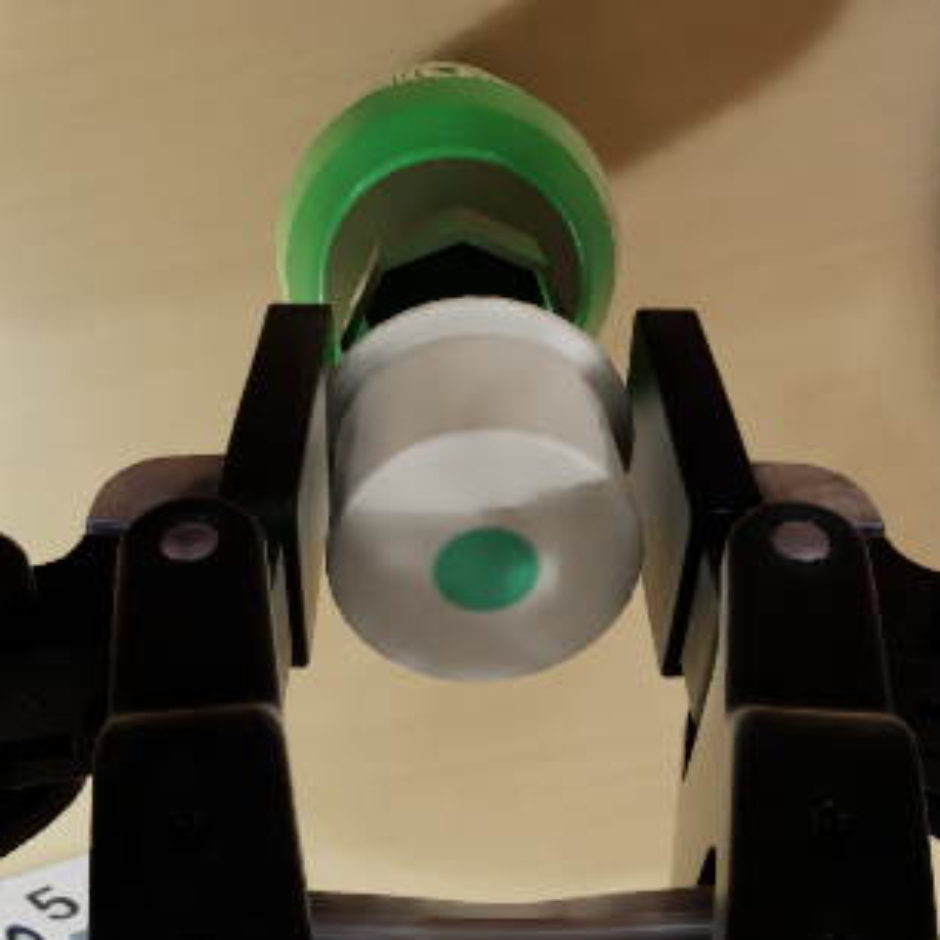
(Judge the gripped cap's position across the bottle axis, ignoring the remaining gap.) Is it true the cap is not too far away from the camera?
No
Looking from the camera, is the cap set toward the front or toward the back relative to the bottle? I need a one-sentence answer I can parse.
It is set toward the back.
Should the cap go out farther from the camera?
No
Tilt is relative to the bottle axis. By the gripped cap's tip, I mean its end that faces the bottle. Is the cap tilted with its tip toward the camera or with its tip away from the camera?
It's tilted 10° with its tip toward the camera.
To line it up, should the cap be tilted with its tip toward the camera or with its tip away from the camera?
Tilt it 10° with its tip away from the camera.
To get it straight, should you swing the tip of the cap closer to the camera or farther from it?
farther
